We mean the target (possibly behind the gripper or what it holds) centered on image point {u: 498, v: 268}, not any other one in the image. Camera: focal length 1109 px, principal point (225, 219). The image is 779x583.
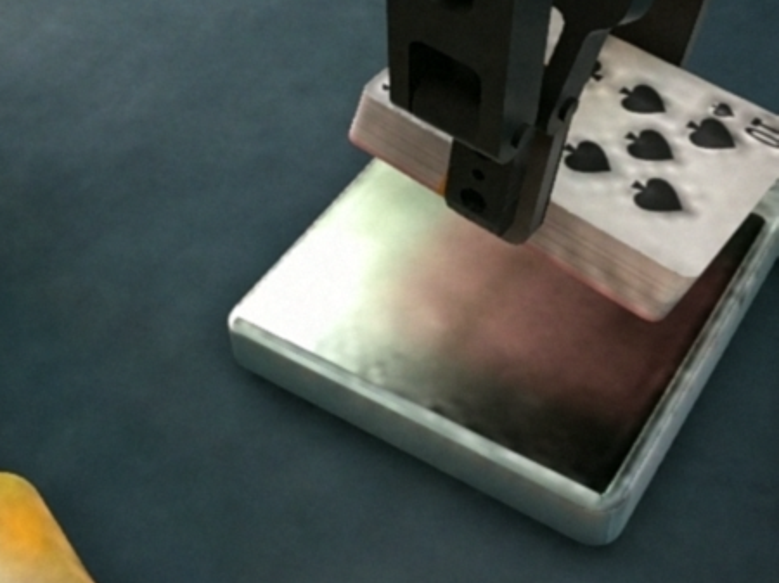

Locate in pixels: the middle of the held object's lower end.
(555, 158)
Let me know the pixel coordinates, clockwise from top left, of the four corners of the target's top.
(430, 104), (768, 216), (597, 503), (229, 319)
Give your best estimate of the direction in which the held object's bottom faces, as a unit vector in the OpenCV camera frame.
[0.01, 0.65, 0.76]
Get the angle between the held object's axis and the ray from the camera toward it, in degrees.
46 deg
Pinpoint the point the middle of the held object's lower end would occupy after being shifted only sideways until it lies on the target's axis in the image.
(501, 198)
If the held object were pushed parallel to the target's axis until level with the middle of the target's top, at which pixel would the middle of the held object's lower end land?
(549, 228)
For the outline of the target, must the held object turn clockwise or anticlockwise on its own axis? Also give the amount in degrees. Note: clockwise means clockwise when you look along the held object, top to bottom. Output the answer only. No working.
Anticlockwise, 5 deg
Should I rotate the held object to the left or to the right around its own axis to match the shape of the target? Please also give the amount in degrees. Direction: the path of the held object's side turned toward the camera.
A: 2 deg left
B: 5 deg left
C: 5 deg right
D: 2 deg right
C
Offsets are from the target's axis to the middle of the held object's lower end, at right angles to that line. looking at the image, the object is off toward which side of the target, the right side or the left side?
the right side
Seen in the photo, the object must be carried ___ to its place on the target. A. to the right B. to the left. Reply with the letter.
B
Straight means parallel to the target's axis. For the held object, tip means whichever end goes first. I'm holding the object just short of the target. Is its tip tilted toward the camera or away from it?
Away from the camera.
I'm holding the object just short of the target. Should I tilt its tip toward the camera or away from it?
Toward the camera.
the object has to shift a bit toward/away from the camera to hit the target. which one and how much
toward, 15.5 mm
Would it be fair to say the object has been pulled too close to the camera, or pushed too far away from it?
pushed
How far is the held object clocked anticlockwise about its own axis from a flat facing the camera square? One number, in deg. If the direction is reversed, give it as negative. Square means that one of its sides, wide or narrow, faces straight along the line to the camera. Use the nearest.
-20
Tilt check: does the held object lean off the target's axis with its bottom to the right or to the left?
Left
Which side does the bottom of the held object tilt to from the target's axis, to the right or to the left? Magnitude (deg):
Left, 8 deg
